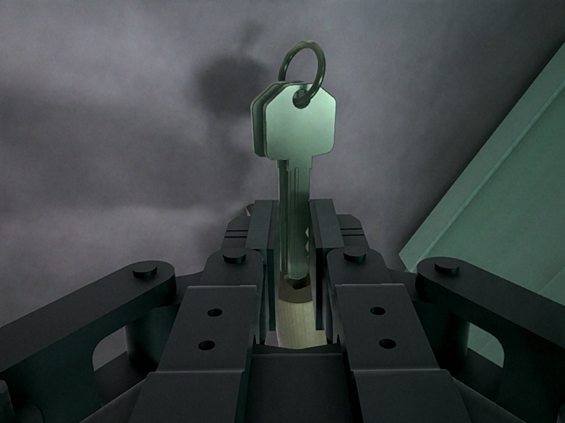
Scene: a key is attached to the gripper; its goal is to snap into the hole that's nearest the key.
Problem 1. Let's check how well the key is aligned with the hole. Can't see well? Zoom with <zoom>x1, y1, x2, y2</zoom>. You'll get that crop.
<zoom>240, 190, 360, 310</zoom>
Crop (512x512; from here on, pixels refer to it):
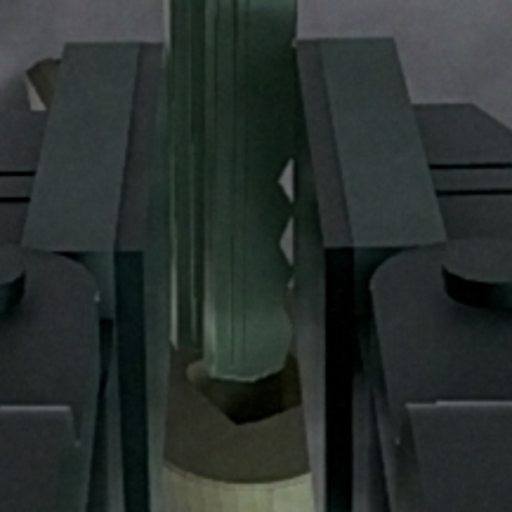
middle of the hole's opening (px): [254, 380]
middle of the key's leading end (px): [227, 362]
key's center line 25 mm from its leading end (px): [227, 54]
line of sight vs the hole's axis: 40°
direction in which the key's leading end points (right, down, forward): [0.01, 0.89, 0.45]
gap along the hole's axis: 2.1 mm
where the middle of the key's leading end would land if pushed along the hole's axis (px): [229, 381]
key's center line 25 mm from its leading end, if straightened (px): [200, 114]

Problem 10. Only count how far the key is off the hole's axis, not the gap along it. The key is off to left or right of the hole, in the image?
Left

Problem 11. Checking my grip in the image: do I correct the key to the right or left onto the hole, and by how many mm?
Right, 1.8 mm

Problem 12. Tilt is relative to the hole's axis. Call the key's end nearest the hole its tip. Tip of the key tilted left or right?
Left

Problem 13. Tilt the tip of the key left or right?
Right

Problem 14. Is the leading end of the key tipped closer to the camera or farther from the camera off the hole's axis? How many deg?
closer, 16°

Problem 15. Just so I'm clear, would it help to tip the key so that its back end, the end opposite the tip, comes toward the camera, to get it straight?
Yes
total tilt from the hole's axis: 16°
